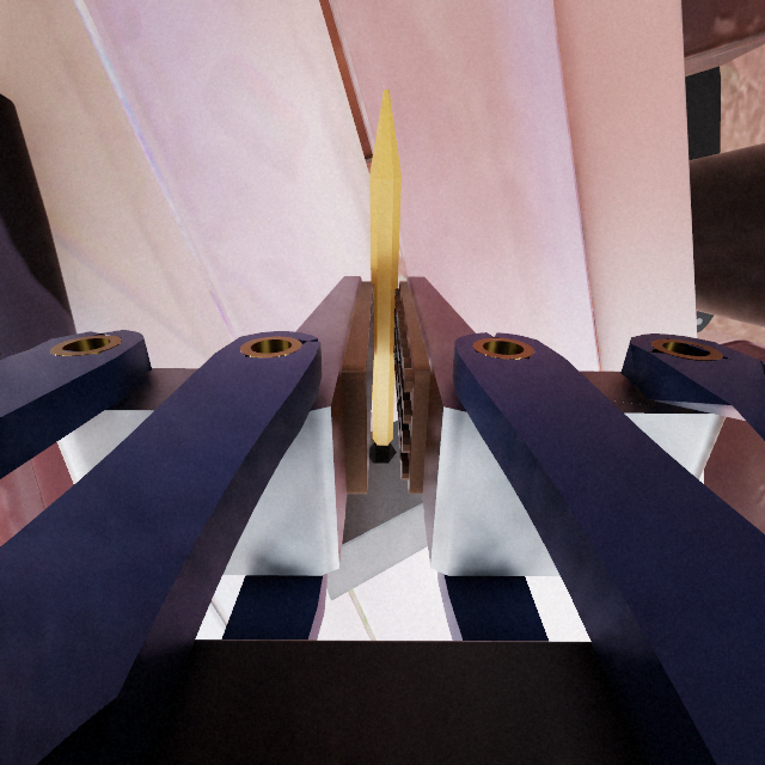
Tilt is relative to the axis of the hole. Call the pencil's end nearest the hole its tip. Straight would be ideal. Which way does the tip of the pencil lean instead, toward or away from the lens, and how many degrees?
Toward the lens, 8°
